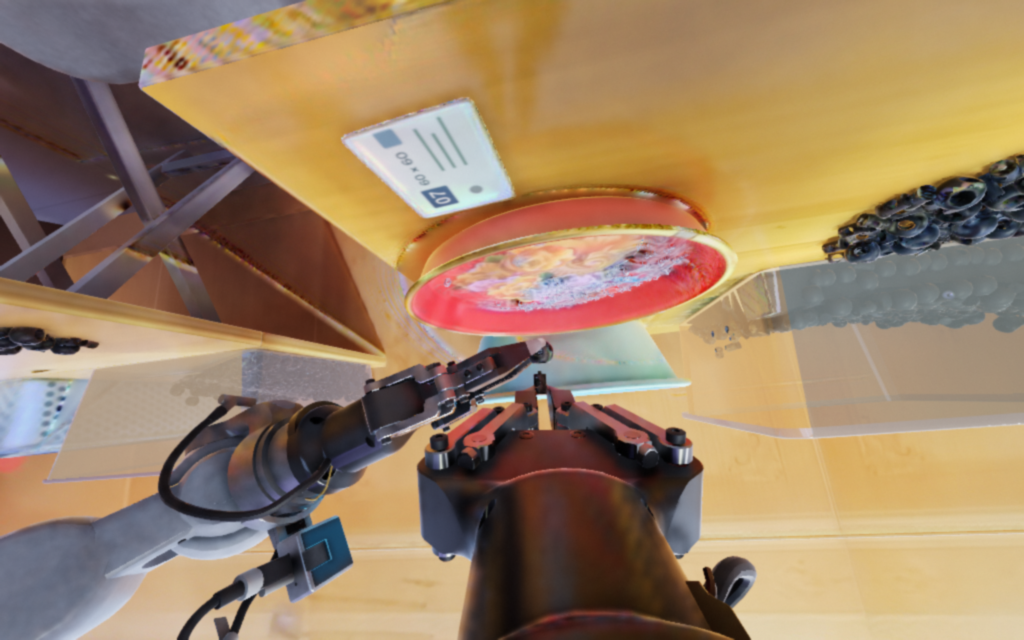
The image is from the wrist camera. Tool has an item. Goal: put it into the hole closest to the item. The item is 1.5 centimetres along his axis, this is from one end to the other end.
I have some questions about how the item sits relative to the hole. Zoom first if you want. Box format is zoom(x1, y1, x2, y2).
zoom(460, 320, 560, 420)
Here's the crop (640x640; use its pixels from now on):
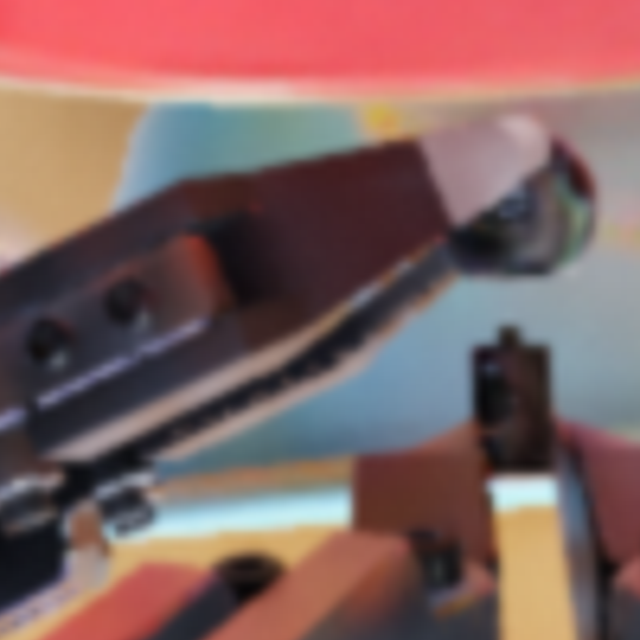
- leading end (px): (508, 327)
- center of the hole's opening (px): (521, 273)
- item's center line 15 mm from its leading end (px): (516, 476)
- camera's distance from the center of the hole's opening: 24.0 cm
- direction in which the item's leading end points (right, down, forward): [-0.03, -0.96, 0.28]
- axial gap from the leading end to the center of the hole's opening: 6.2 mm
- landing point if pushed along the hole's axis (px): (502, 268)
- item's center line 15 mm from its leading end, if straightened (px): (524, 475)
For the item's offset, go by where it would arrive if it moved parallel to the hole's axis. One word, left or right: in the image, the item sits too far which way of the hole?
left
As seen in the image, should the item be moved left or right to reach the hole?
Right
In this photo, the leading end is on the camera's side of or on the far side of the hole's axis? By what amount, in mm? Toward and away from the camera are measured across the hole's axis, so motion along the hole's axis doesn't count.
Unclear from this view: somewhere between 18.0 mm to the camera's side and 9.0 mm to the far side. I'd look again from closer, or from another side.
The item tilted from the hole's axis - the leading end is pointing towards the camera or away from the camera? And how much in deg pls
away, 3°
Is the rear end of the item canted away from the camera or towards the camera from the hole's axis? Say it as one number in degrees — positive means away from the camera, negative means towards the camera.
-3
